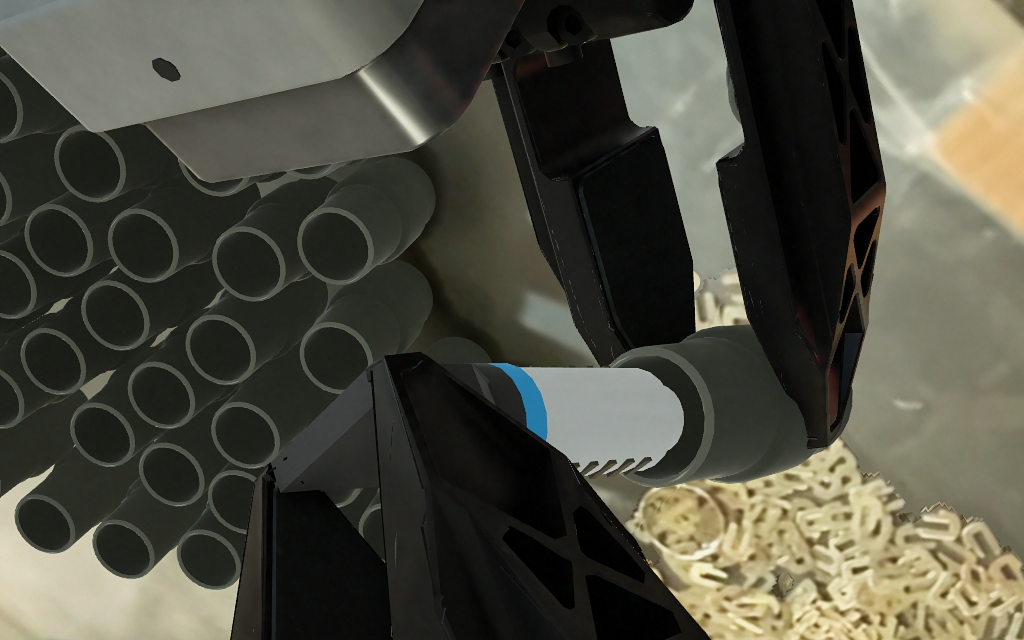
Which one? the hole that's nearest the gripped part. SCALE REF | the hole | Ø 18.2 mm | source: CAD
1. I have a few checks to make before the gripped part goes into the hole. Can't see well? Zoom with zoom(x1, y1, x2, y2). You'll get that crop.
zoom(420, 230, 740, 550)
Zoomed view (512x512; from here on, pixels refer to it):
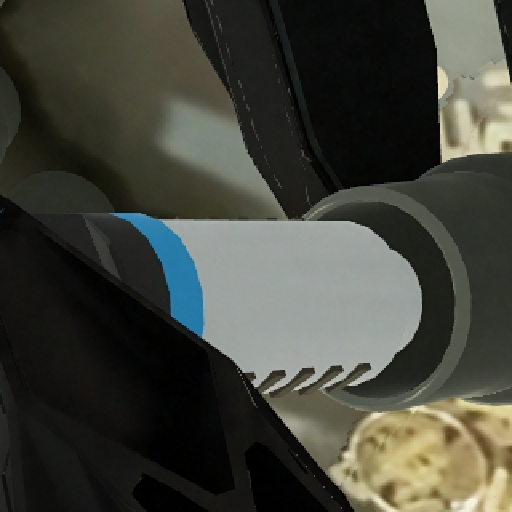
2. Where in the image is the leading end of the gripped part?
(378, 301)
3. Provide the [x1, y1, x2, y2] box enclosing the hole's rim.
[281, 200, 453, 400]
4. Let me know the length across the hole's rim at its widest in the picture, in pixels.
200 px
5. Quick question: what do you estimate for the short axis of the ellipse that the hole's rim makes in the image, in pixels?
169 px
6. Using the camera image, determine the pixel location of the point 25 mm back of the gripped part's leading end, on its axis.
(183, 309)
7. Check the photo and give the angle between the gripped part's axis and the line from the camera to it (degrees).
39°
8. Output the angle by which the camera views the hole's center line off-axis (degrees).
32°
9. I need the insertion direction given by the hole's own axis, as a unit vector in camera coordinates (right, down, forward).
[0.62, -0.03, 0.78]
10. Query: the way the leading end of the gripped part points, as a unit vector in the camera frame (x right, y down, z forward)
[0.72, 0.03, 0.69]
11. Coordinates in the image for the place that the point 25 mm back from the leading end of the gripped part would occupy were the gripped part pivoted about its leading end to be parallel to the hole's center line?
(213, 330)
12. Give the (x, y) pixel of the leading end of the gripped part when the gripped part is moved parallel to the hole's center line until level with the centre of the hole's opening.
(389, 299)
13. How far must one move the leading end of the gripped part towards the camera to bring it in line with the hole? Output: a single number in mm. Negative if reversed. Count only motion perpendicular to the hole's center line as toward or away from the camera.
-2.6
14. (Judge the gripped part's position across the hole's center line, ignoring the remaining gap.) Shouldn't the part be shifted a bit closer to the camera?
No
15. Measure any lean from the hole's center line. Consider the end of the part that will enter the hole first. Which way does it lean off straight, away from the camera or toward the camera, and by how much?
Toward the camera, 7°
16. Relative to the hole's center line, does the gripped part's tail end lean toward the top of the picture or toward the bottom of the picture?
up
